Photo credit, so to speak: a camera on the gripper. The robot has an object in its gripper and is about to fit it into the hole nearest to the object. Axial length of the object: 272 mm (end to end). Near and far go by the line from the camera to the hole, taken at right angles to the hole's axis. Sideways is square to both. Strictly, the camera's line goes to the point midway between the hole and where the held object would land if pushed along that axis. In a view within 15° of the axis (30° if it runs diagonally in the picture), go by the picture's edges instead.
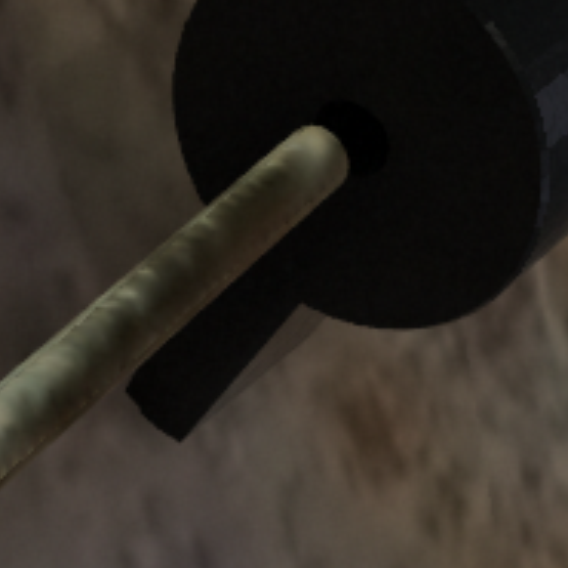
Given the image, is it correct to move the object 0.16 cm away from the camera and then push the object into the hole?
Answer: No. Swing the object's tail end 4° towards the camera, pivoting on its leading end. Then make that move, and guide it straight in.
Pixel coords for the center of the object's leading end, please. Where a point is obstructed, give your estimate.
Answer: (319, 157)
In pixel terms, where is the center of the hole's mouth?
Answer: (351, 138)
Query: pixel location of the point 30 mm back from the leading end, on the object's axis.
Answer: (54, 358)
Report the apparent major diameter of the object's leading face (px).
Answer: 70 px
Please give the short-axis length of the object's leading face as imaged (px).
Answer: 51 px
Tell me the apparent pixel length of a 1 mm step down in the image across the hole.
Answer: 14.7
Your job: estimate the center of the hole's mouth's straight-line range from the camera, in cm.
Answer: 23.8 cm
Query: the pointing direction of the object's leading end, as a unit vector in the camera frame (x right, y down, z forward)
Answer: [0.60, -0.40, 0.69]
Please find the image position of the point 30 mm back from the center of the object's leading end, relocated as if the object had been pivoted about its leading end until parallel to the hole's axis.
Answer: (71, 344)
